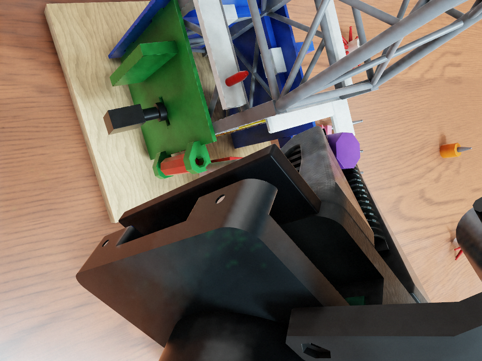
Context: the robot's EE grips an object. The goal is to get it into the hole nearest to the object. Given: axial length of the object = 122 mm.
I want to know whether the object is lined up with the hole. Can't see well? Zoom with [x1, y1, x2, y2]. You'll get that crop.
[170, 120, 270, 220]
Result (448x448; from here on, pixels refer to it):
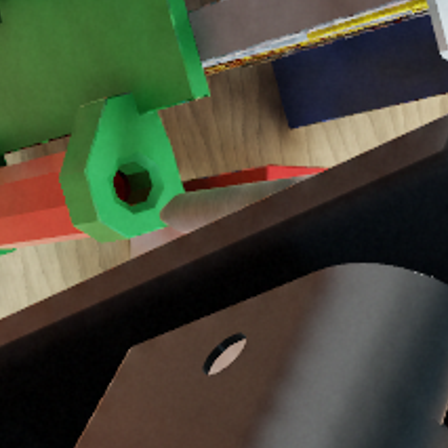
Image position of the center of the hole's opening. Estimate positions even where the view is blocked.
(136, 182)
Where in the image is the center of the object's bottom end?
(165, 215)
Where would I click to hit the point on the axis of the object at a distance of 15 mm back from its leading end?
(215, 208)
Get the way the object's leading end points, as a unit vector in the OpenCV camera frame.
[-0.56, 0.03, 0.83]
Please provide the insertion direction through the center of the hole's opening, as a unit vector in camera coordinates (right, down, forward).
[-0.55, 0.05, 0.83]
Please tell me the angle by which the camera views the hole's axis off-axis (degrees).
28
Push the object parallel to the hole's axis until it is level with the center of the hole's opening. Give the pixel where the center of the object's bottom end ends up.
(141, 219)
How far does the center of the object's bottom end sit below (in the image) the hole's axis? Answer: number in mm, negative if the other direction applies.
6
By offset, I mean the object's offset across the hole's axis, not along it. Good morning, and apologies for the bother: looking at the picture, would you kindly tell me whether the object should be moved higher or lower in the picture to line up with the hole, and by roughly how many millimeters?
Higher, by 6 mm
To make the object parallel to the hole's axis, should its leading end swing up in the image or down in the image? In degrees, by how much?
1° down
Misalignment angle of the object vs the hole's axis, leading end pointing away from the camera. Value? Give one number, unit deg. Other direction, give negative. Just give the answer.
-1
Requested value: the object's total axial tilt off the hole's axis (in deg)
1
